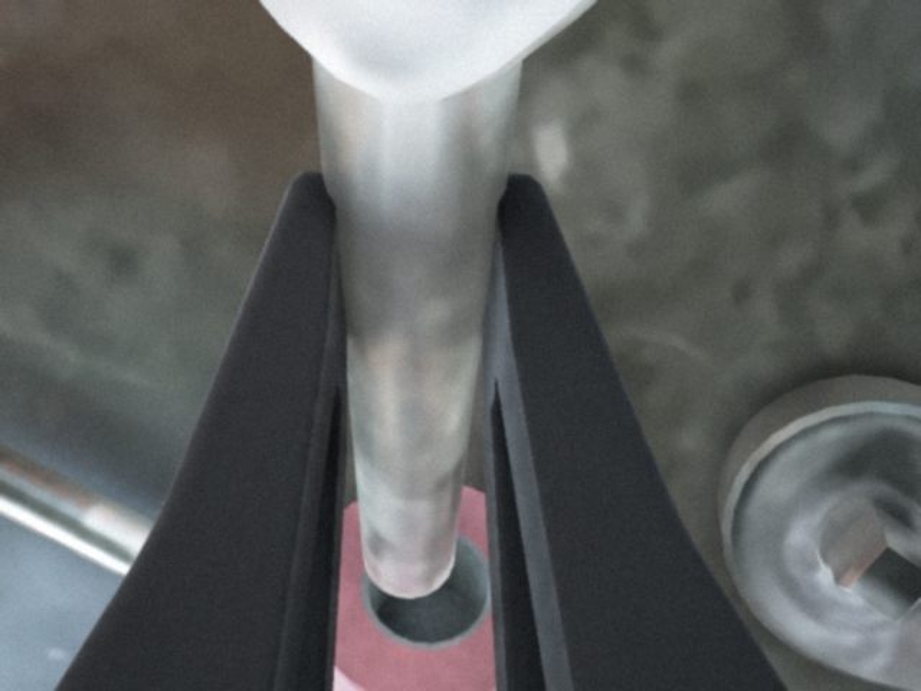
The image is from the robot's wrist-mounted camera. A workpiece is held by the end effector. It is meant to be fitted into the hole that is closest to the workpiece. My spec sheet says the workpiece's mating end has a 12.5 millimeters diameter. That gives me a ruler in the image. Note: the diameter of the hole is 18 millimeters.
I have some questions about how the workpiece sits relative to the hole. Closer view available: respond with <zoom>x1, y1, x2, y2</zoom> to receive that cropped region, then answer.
<zoom>180, 241, 630, 691</zoom>
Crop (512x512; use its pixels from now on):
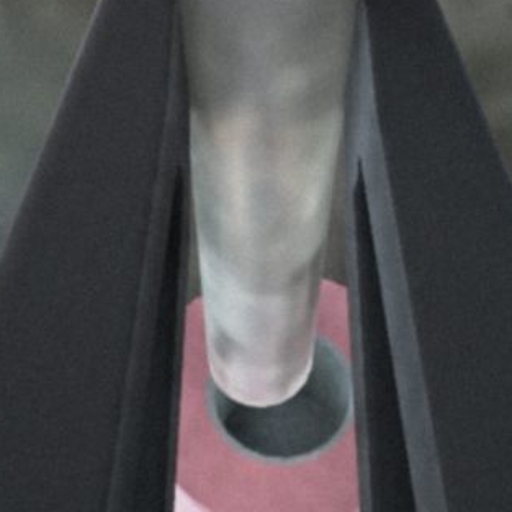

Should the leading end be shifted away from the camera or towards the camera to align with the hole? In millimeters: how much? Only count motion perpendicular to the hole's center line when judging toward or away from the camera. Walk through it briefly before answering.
Leading end at [260, 360], hole at [282, 392]
Gap along the axis ≈ 14.4 mm
Pushed straight in, it lands at [259, 410]
Its miss has a component of 19.4 px towards the camera
Scale that way ≈ 7.06 px/mm
Offset = 19.4 / 7.06 = 2.7 mm
So: 2.7 mm away

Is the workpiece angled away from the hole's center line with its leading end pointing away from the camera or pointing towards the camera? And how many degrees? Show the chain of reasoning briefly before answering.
Leading end at [260, 360]
50 mm back along its center line: [264, 160]
If it were straight, that would be at [266, 104]
The difference has a component of 53.1 px towards the camera
At about 9.0 px/mm, that's 53.1 / 9.0 = 5.9 mm
Its tail end leans asin(5.9 / 50) = 7° that way, so its leading end points away from the camera
So: 7° away

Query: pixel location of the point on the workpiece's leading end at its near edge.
[257, 411]

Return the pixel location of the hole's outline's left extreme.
[213, 389]

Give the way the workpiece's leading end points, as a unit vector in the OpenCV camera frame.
[-0.05, 0.52, 0.86]

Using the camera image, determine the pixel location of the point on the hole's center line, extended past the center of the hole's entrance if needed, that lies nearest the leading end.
[285, 340]
